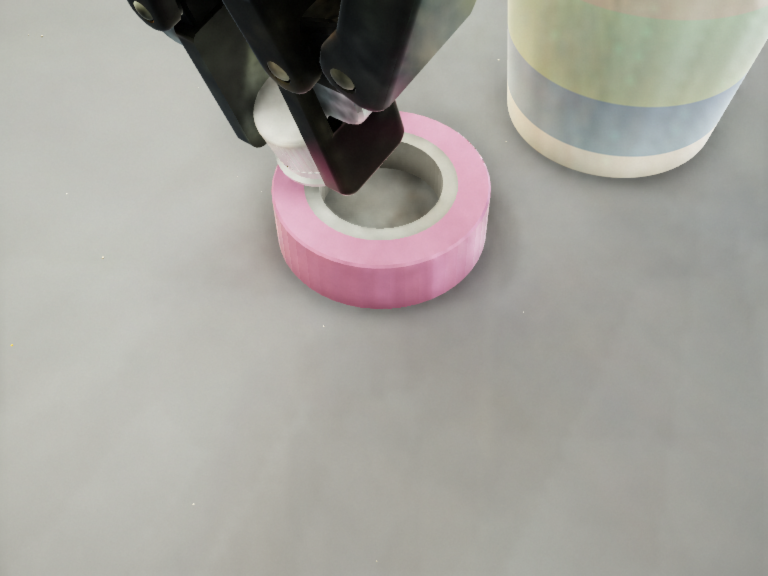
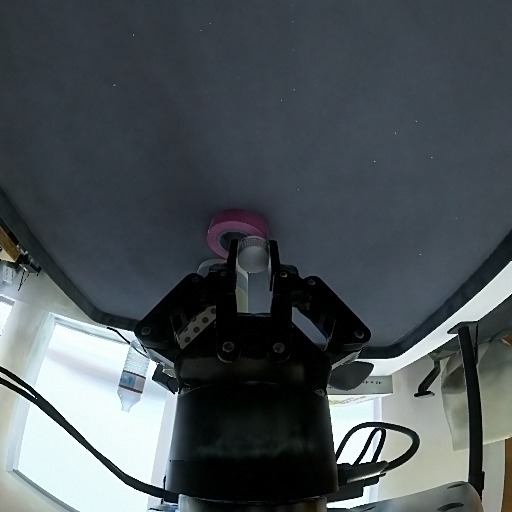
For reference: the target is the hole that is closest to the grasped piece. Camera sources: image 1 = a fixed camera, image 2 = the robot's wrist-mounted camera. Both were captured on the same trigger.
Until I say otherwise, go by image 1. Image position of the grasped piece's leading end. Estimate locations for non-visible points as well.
(329, 138)
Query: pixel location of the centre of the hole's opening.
(380, 182)
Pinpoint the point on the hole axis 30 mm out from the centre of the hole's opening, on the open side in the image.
(378, 82)
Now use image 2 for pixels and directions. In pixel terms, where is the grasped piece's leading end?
(253, 249)
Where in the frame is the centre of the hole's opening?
(236, 243)
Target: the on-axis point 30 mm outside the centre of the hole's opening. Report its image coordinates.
(230, 272)
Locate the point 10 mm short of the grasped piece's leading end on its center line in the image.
(253, 256)
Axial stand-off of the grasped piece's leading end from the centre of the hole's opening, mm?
5.2 mm
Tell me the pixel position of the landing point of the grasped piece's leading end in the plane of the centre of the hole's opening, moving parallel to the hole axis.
(254, 244)
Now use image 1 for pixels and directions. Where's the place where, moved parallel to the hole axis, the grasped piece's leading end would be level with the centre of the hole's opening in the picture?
(331, 154)
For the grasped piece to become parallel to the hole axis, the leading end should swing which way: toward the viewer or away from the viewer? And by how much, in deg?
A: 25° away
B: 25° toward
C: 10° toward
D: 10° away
C
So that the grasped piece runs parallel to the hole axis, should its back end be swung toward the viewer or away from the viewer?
Away
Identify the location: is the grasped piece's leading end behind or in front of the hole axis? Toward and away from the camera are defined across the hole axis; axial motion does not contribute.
Behind
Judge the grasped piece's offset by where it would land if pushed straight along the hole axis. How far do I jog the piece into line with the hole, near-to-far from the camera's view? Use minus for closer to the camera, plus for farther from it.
-10.2 mm
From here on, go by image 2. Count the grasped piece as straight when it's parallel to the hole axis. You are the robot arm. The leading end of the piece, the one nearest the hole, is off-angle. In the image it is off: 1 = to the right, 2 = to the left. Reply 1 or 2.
2
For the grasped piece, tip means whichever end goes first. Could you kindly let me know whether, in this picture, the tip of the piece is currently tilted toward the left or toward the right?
The tip is tilted toward the left.
